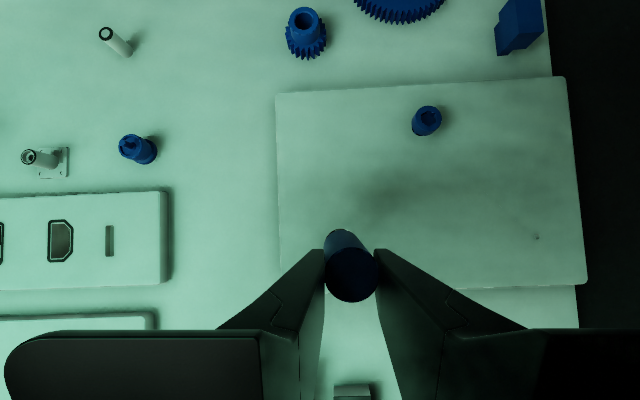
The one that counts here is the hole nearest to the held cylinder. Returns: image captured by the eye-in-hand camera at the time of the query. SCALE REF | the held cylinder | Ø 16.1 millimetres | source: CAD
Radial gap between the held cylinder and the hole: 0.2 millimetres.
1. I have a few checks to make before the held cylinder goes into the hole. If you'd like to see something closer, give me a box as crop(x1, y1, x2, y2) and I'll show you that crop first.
crop(270, 210, 370, 310)
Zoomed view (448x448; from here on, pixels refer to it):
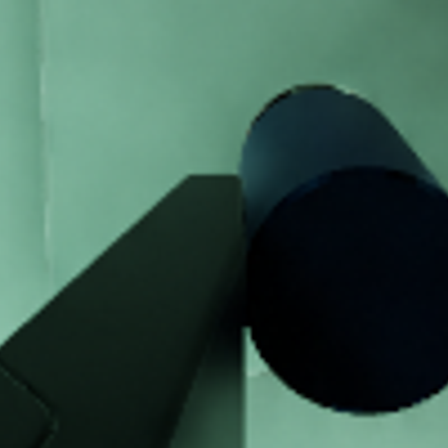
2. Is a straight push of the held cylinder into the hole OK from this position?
Not yet. Tilt the held cylinder's back end 6° toward the top of the picture, pivoting on its leading end. Then guide it straight in.
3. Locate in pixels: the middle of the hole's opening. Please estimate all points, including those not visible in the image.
x=319, y=158
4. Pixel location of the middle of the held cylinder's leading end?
x=322, y=171
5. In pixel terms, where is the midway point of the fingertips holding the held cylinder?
x=330, y=243
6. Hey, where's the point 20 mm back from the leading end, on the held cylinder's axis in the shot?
x=336, y=209
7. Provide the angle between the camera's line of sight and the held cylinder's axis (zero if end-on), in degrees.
10°
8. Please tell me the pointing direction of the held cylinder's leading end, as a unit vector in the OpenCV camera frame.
[0.01, -0.02, 1.00]
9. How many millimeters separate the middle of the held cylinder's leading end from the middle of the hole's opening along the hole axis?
Hard to tell from nearly end-on: roughly 16 to 34 mm. A side view would help.
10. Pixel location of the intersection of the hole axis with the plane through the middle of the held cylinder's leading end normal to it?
x=324, y=170
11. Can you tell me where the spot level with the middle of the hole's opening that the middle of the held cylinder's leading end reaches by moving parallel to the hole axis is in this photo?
x=317, y=159
